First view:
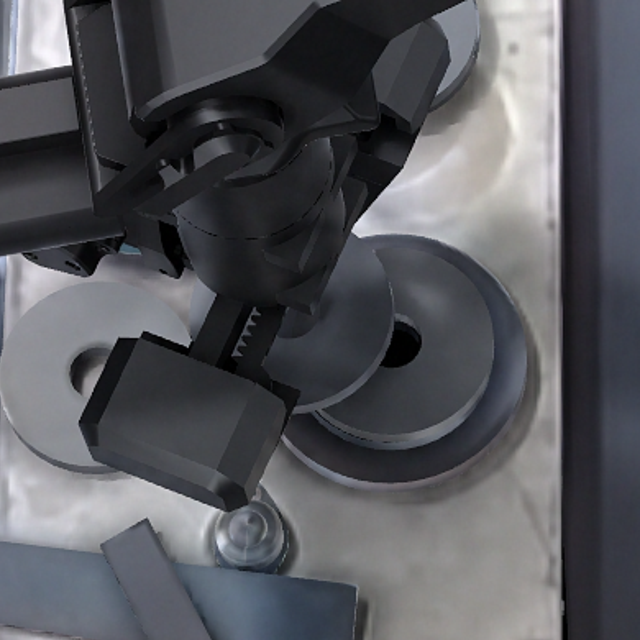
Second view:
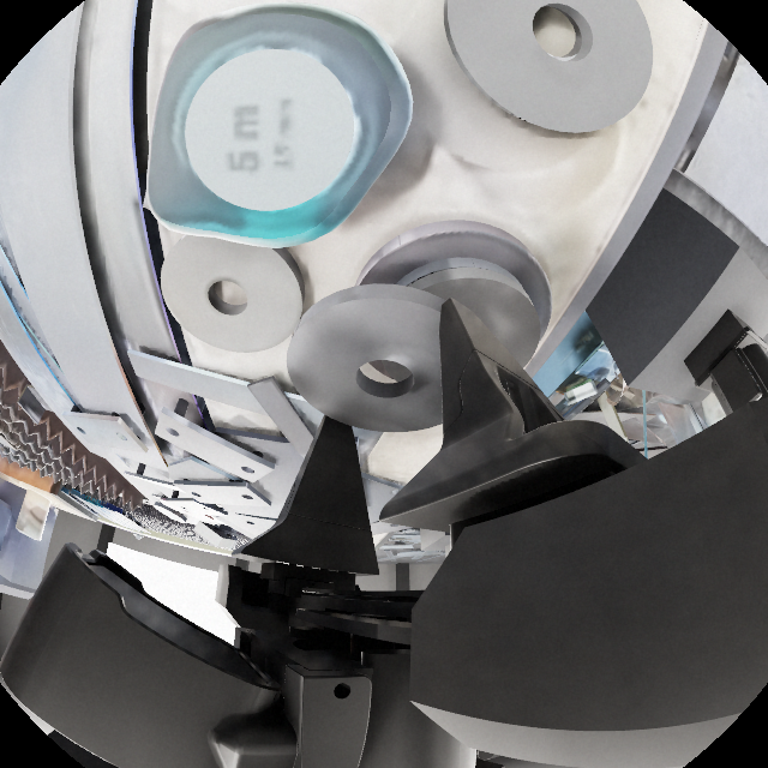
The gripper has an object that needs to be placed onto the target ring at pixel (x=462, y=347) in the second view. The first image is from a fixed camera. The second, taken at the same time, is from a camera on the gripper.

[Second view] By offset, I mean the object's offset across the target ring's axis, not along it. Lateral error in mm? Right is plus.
-32 mm
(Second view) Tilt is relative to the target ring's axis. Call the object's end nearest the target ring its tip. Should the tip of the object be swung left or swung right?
It should be swung left.
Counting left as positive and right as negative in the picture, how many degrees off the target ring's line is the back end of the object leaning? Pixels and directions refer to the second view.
5°
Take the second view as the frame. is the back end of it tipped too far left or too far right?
left
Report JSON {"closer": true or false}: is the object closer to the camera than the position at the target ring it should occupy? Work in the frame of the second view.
{"closer": true}
